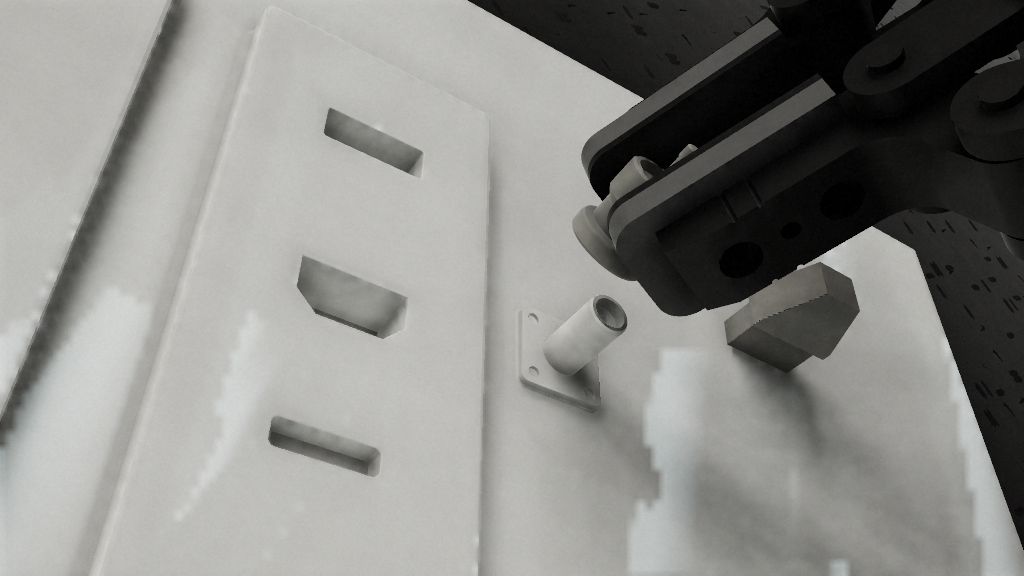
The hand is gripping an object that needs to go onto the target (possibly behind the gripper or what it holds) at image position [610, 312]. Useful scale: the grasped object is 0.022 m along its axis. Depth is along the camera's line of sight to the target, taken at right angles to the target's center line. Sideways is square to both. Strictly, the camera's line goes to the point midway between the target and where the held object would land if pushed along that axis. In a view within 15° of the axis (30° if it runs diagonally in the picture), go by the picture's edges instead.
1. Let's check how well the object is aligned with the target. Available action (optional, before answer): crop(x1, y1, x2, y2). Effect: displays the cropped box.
crop(420, 120, 660, 360)
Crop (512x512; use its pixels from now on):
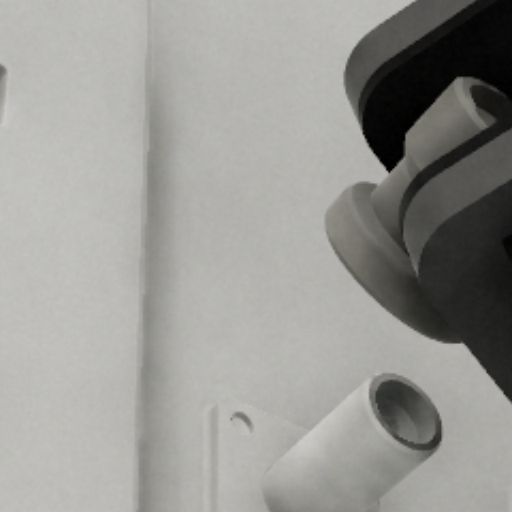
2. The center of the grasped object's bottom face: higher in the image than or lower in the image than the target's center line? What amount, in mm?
Higher, 8.5 mm
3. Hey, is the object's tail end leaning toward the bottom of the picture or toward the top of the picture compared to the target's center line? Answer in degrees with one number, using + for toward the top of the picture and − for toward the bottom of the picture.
+3
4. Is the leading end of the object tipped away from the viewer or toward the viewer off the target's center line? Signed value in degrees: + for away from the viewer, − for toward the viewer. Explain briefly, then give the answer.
Leading end at (394, 277)
10 mm back along its center line: (481, 185)
If it were straight, that would be at (476, 199)
The difference has a component of 18.6 px away from the viewer
At about 6.97 px/mm, that's 18.6 / 6.97 = 2.7 mm
Its tail end leans asin(2.7 / 10) = 16° that way, so its leading end points toward the viewer
Answer: -16
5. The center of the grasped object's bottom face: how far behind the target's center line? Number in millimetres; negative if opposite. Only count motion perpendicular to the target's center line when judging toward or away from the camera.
-7.2
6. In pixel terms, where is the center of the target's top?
(405, 411)
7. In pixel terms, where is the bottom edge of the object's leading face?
(464, 344)
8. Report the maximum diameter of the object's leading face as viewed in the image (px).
192 px
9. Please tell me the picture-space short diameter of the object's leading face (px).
61 px
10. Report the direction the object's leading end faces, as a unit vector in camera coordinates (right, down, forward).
[-0.62, 0.68, 0.40]
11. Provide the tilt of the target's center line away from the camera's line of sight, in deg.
54 degrees
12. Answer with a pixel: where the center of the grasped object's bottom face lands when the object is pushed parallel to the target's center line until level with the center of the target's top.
(296, 370)
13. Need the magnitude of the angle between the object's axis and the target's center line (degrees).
16 degrees
